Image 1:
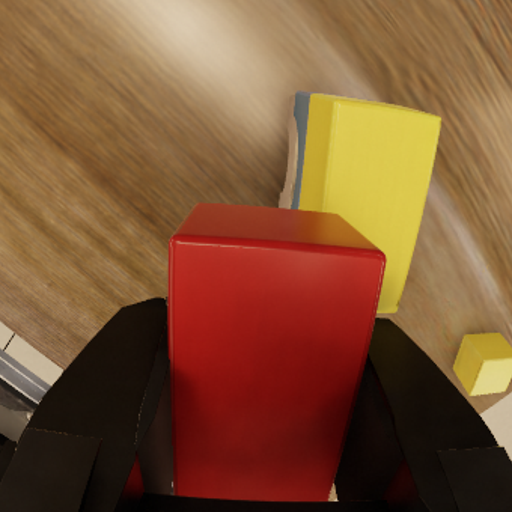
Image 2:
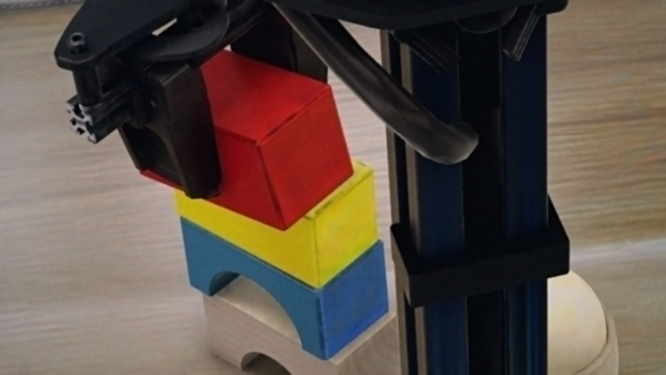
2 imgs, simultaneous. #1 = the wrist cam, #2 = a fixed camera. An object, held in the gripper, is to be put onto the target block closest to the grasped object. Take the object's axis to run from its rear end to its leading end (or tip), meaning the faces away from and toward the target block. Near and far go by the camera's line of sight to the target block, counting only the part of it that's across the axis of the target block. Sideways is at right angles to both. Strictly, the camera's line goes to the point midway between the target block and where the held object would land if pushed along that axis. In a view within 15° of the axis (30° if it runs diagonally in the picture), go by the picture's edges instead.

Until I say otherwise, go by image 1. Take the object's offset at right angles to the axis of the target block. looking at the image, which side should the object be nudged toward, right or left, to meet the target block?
right
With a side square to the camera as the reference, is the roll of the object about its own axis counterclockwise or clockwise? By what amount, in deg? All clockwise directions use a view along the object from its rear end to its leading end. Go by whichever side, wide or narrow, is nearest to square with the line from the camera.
clockwise, 7.9°
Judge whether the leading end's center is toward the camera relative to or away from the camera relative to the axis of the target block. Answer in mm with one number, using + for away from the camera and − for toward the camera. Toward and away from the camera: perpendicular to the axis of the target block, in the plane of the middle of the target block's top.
4.4
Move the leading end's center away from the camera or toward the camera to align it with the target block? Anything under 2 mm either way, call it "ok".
toward
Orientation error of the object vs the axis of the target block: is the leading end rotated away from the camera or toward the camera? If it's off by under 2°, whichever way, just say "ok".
away
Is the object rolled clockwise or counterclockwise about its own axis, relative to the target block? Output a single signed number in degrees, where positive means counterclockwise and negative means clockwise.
-0.9
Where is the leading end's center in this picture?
[256, 340]
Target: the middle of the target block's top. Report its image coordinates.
[373, 219]
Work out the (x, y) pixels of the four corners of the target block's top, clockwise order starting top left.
[334, 97], [444, 117], [398, 316], [304, 313]
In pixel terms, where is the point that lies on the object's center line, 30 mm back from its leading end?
[261, 423]
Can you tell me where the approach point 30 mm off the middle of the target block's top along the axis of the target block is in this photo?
[418, 270]
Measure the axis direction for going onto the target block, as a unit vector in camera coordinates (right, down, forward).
[-0.05, -0.54, 0.84]
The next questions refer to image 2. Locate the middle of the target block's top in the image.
[270, 155]
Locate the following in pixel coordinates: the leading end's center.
[246, 174]
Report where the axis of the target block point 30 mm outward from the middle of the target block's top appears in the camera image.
[261, 76]
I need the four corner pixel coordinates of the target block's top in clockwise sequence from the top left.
[165, 142], [232, 95], [377, 167], [310, 219]
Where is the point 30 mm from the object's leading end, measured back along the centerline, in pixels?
[220, 89]
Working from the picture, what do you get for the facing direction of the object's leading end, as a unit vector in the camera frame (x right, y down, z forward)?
[0.22, 0.79, 0.57]
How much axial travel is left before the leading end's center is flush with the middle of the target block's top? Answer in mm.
23.9 mm
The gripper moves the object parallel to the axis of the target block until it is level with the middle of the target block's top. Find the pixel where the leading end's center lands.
[254, 237]
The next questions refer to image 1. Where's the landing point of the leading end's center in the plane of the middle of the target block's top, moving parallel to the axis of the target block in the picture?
[250, 289]
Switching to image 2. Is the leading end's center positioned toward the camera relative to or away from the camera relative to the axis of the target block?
toward
